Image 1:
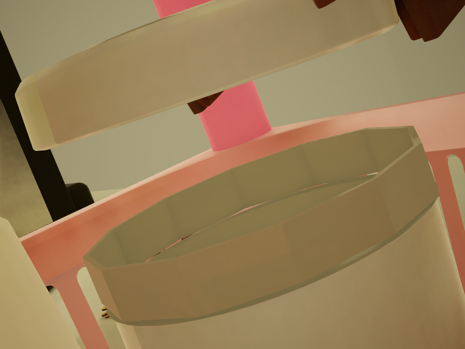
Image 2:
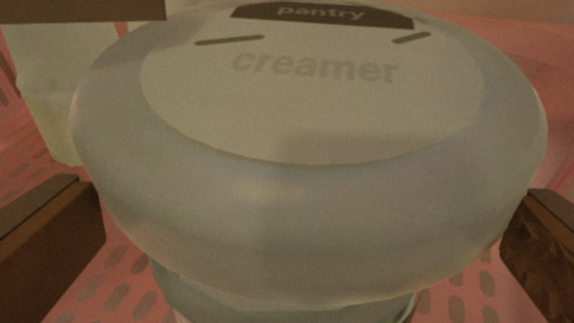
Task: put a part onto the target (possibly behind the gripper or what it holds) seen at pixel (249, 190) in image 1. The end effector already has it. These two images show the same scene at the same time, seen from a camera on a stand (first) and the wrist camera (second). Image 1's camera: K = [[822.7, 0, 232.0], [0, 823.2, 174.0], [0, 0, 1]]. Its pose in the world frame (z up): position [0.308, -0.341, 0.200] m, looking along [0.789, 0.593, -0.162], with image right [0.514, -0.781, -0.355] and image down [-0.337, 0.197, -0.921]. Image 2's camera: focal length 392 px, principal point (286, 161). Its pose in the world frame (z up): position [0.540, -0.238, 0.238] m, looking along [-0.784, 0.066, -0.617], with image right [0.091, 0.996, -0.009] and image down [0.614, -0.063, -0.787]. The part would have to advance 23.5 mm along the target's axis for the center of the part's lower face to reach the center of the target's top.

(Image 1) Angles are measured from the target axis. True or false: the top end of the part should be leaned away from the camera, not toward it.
False
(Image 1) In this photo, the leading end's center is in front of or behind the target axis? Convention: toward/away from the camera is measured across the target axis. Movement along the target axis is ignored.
Behind
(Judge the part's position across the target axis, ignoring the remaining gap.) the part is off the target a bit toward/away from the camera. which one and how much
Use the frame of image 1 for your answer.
away, 8.2 mm
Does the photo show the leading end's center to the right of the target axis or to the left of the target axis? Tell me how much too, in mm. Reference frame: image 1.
1.1 mm right
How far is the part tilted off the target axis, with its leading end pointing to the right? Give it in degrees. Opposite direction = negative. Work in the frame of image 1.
-2
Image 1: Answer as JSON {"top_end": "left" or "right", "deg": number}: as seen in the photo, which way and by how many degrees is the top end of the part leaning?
{"top_end": "right", "deg": 2}
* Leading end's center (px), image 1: (216, 90)
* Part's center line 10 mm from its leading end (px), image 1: (202, 50)
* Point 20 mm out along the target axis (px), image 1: (218, 109)
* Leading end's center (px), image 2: (305, 128)
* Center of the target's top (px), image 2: (286, 185)
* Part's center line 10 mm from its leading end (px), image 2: (306, 89)
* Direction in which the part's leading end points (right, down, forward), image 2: [0.00, 0.75, 0.66]
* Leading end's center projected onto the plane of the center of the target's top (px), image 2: (303, 202)
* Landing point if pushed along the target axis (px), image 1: (252, 183)
